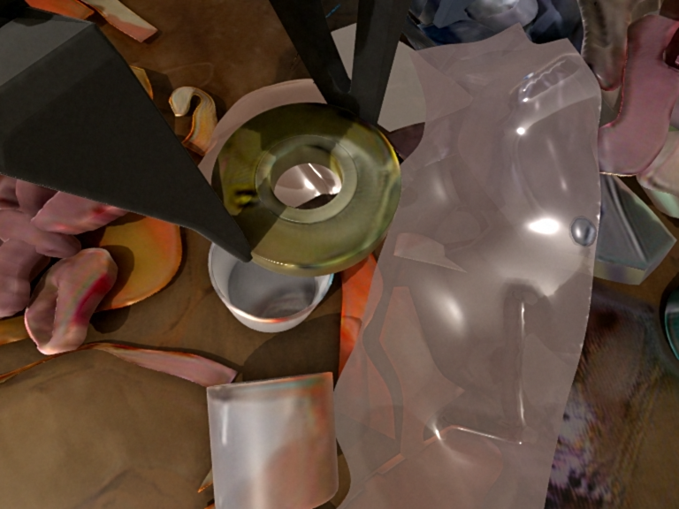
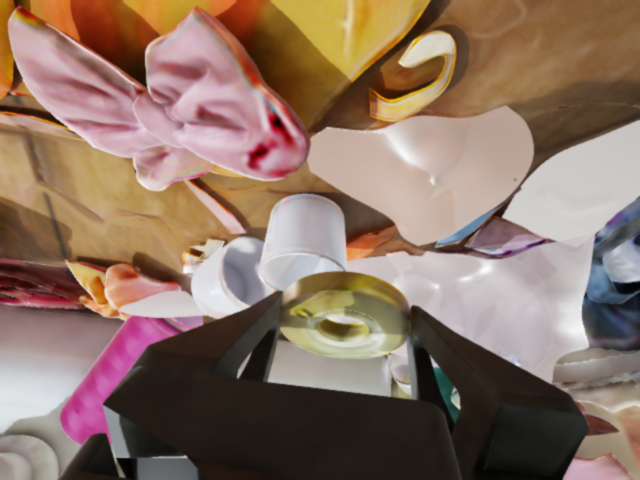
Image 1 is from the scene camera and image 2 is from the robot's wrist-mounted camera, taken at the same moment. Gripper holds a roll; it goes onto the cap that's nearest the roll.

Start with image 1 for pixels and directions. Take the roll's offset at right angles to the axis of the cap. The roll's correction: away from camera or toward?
Toward the camera.
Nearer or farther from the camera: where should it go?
nearer
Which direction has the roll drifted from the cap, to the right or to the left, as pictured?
It has drifted to the right.
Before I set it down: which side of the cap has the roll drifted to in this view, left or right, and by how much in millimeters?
Right, 9 millimeters
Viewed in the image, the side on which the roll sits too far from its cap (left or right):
Right
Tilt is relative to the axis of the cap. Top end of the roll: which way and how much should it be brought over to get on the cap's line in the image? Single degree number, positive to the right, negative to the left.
9°
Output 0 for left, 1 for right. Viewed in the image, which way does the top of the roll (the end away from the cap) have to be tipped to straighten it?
1
